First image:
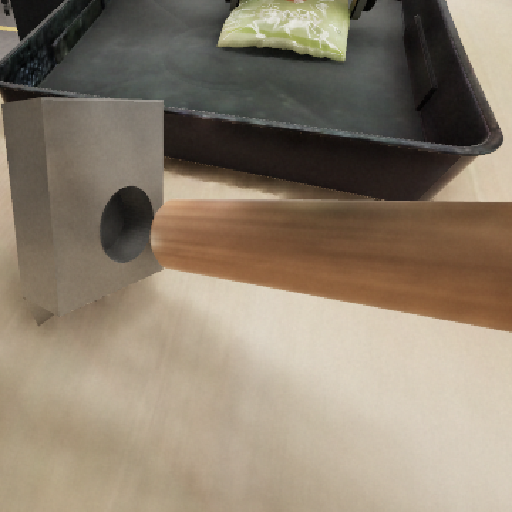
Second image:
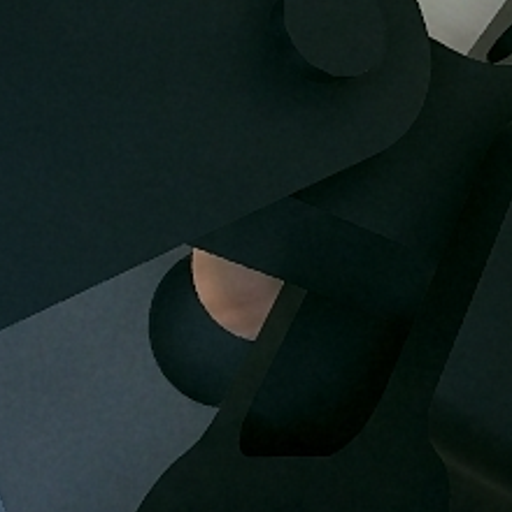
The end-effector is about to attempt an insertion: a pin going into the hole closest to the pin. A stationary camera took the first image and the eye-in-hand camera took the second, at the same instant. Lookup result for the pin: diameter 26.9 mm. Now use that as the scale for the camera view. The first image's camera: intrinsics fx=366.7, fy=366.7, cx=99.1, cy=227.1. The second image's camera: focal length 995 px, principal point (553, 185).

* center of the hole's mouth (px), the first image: (128, 225)
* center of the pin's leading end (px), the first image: (170, 233)
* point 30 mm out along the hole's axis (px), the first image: (193, 239)
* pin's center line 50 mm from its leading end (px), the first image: (314, 247)
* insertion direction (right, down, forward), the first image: [-0.67, -0.16, 0.72]
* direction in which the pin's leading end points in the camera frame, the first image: [-0.67, -0.07, 0.74]
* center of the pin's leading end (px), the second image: (262, 267)
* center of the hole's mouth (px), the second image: (228, 325)
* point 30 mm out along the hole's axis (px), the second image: (315, 303)
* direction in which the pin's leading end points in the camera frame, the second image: [-0.64, 0.19, 0.74]
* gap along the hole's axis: 14.1 mm
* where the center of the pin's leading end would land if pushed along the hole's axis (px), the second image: (224, 279)
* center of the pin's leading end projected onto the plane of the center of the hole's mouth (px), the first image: (142, 227)
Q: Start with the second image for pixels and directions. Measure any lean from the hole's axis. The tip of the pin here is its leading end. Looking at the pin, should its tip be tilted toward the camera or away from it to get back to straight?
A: toward
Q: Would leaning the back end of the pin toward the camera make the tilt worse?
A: Yes
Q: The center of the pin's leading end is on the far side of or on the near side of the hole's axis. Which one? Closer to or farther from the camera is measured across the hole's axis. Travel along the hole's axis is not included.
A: far side
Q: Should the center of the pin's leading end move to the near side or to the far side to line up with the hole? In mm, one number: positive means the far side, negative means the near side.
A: -1.5
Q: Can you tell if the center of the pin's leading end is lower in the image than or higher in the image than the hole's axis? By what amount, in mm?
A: higher, 8.6 mm
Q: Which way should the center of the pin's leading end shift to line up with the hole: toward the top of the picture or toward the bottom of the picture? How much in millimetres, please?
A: down, 8.6 mm
